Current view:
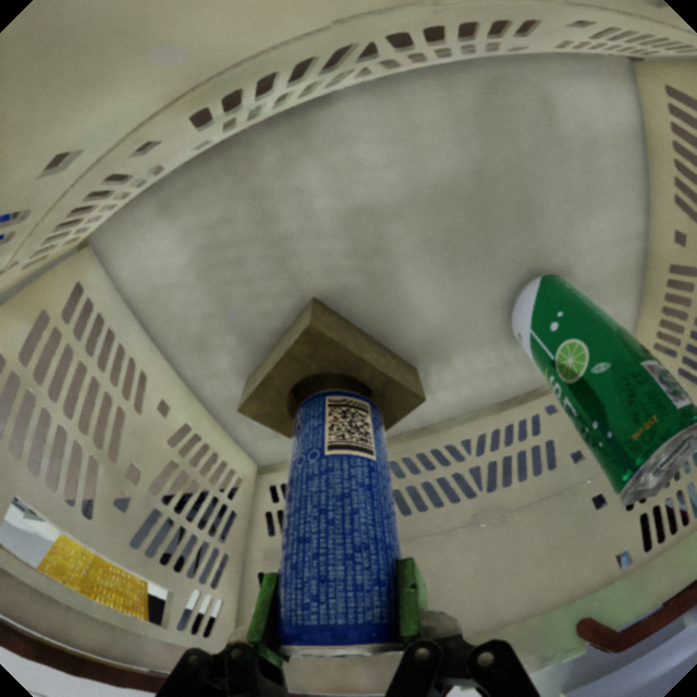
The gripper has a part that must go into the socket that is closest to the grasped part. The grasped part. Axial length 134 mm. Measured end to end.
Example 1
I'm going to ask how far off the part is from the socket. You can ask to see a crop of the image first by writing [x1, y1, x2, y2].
[60, 220, 480, 640]
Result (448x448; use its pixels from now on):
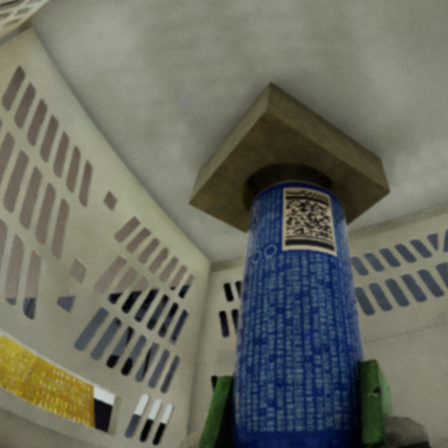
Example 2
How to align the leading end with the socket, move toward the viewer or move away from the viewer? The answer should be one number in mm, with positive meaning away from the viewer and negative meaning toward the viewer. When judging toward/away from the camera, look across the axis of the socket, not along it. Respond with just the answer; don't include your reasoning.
-8.2
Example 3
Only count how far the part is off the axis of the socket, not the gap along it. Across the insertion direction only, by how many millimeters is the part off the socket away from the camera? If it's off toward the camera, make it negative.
+8.2 mm
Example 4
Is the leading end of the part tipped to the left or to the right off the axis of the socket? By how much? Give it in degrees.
0°
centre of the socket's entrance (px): [289, 199]
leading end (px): [297, 210]
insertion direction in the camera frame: [-0.03, -0.58, 0.82]
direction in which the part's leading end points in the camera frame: [-0.03, -0.57, 0.82]
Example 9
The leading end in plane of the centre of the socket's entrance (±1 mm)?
yes
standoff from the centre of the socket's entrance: 0.6 mm
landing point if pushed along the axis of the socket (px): [297, 209]
